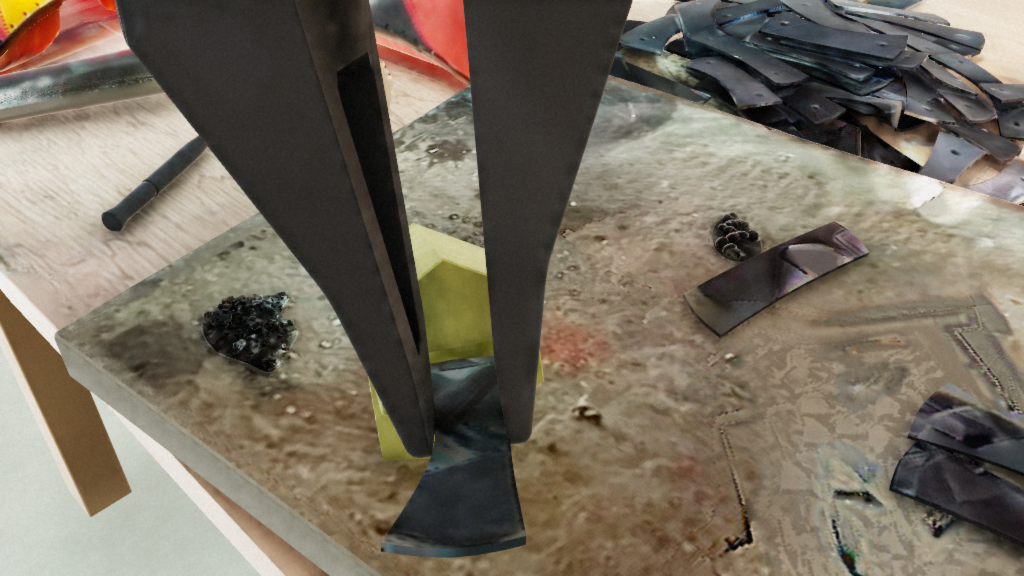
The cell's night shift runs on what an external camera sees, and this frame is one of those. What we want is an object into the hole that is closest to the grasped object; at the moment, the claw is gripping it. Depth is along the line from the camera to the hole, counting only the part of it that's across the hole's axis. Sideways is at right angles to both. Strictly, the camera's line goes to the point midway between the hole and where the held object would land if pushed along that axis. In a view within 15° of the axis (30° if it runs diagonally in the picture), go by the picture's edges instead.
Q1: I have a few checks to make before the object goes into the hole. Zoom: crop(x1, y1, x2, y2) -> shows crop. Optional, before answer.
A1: crop(320, 236, 660, 576)
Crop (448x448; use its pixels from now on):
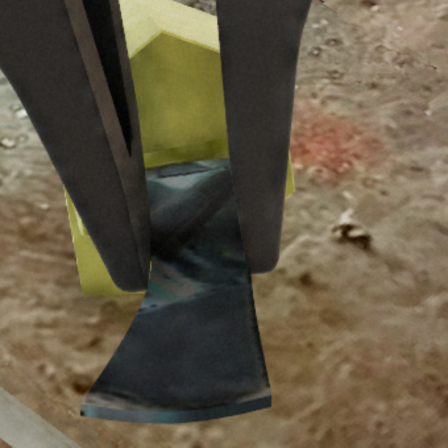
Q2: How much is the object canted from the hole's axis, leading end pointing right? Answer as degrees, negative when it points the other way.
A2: 12.3
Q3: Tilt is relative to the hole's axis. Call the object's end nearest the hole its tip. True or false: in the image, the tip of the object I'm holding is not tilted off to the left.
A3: True
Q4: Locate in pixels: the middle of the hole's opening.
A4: [181, 154]
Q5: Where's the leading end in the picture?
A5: [187, 165]
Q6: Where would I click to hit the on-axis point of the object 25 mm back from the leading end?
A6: [184, 246]
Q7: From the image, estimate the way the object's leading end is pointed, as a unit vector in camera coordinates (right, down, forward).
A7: [-0.03, -0.32, 0.95]
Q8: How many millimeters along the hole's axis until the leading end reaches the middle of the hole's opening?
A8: 6 mm
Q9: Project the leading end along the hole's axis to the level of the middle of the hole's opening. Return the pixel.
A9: [181, 154]
